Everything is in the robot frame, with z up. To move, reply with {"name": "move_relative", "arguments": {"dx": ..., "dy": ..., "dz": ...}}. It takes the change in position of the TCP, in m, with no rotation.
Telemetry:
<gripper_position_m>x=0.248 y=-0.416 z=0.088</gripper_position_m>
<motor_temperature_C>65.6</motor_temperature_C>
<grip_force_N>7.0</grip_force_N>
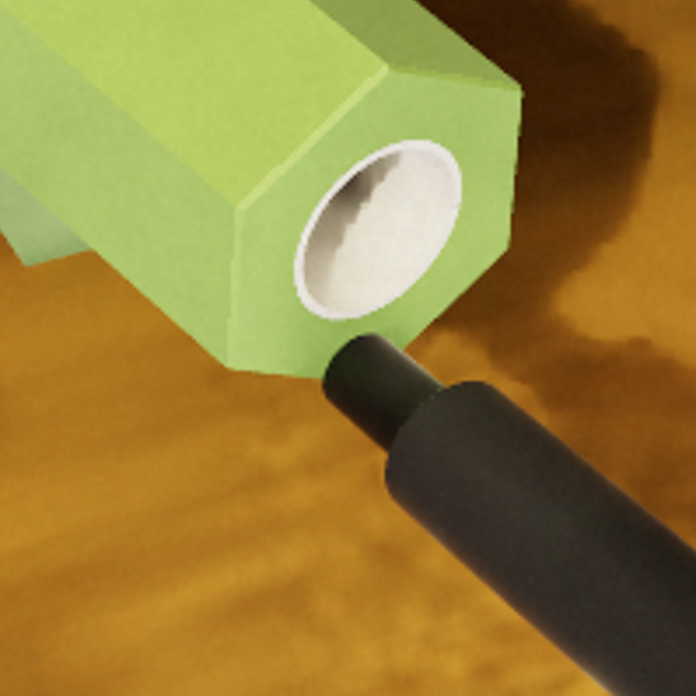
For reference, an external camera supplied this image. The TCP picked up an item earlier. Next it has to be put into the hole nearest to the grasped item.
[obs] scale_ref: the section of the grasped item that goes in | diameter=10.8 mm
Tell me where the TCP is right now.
x=0.248 y=-0.416 z=0.088
